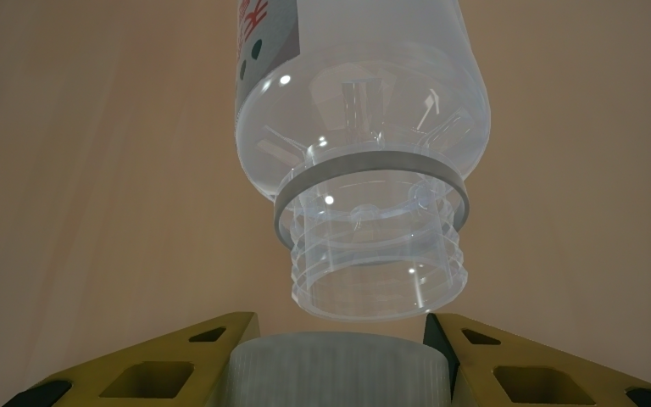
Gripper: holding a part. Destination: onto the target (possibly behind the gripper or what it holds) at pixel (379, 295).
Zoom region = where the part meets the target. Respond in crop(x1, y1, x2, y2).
crop(140, 27, 520, 407)
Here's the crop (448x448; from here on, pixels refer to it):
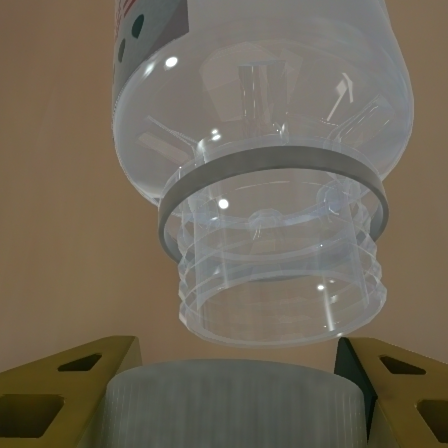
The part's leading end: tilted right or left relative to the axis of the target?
right
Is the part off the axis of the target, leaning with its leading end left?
no
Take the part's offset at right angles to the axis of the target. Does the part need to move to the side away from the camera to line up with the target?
No
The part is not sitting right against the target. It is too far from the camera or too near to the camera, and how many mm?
Too far from the camera, by 5 mm.
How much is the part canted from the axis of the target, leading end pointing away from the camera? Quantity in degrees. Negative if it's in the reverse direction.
-1
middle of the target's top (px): [282, 316]
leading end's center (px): [234, 395]
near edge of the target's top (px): [283, 270]
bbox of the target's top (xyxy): [179, 269, 387, 350]
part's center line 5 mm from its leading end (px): [233, 434]
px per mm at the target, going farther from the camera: 2.7
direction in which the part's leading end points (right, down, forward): [0.04, -0.85, 0.52]
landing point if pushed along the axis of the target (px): [230, 332]
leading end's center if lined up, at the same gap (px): [290, 381]
